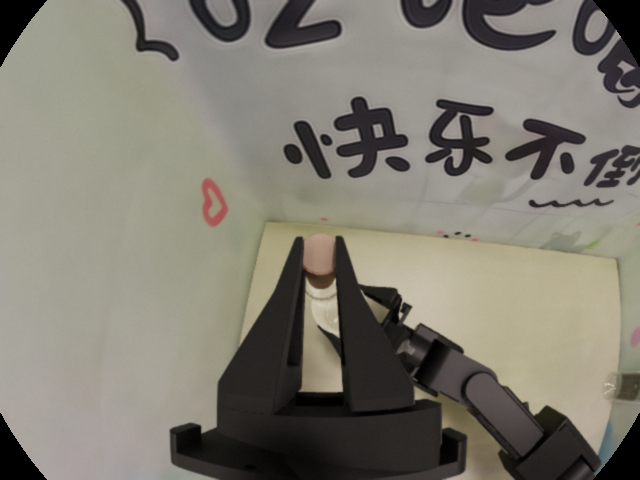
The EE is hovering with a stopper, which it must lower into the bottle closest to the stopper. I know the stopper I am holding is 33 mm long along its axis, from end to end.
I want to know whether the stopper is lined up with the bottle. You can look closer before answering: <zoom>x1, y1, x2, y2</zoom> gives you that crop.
<zoom>280, 220, 380, 320</zoom>
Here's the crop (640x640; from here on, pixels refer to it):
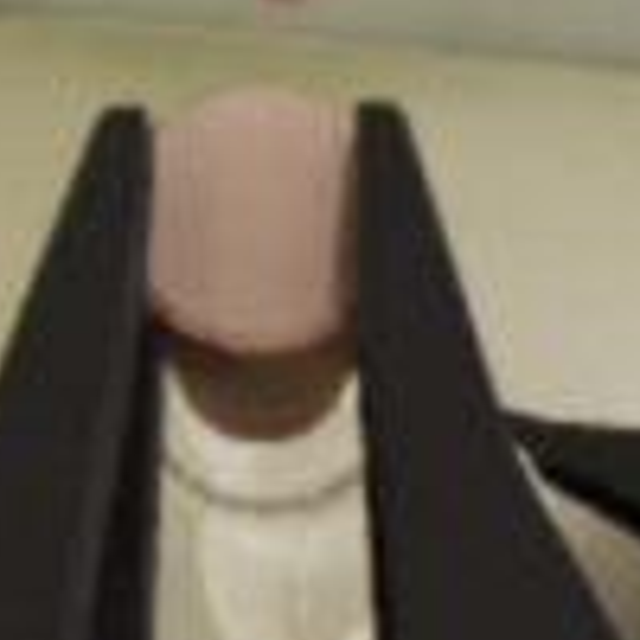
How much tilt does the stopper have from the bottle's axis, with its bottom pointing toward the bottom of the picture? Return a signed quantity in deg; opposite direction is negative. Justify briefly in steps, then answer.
Bottom at [262, 362]
30 mm back along its center line: [261, 226]
If it were straight, that would be at [209, 281]
The difference has a component of 55.4 px toward the top of the picture
At about 12.41 px/mm, that's 55.4 / 12.41 = 4.5 mm
Its upper end leans asin(4.5 / 30) = 9° that way, so its bottom points toward the bottom of the picture
Answer: 9
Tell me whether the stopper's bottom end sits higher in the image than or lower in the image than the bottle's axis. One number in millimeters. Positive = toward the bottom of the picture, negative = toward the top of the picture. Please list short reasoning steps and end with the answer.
Bottom at [262, 362], bottle at [268, 371]
Gap along the axis ≈ 2.8 mm
Pushed straight in, it lands at [266, 368]
Its miss has a component of 3.2 px toward the top of the picture
Scale that way ≈ 10.12 px/mm
Offset = 3.2 / 10.12 = 0.3 mm
Answer: -0.3
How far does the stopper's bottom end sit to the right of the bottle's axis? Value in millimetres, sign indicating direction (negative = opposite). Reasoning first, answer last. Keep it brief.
Bottom at [262, 362], bottle at [268, 371]
Gap along the axis ≈ 2.8 mm
Pushed straight in, it lands at [266, 368]
Its miss has a component of 2.0 px to the left
Scale that way ≈ 10.29 px/mm
Offset = 2.0 / 10.29 = 0.2 mm
Answer: -0.2
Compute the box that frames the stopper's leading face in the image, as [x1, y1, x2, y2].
[174, 281, 351, 446]
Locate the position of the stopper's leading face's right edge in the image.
[352, 363]
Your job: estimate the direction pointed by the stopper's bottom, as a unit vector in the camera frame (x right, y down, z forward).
[0.01, 0.49, 0.87]
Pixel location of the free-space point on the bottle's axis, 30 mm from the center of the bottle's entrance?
[218, 294]
